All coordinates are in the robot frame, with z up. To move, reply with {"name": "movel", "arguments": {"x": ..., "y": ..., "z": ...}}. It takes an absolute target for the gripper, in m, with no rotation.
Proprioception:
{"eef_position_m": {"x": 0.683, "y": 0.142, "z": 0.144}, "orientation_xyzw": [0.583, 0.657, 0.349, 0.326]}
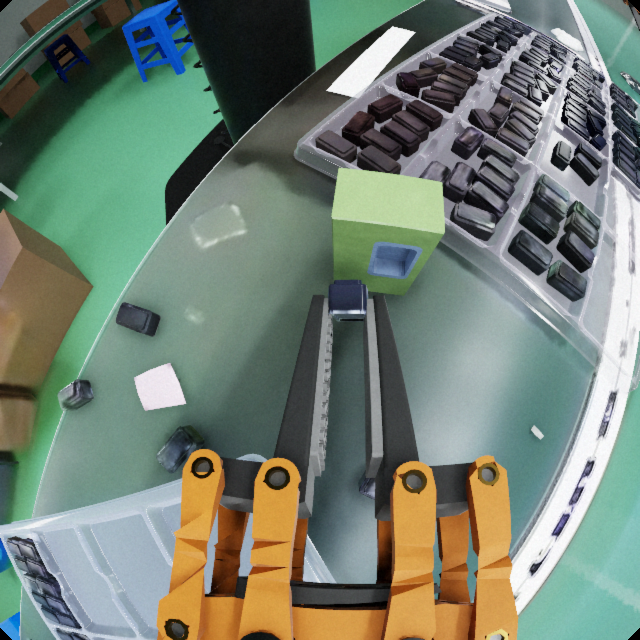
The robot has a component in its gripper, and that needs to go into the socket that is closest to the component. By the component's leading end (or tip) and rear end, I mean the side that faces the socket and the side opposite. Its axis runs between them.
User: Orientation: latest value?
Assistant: [0.583, 0.657, 0.349, 0.326]
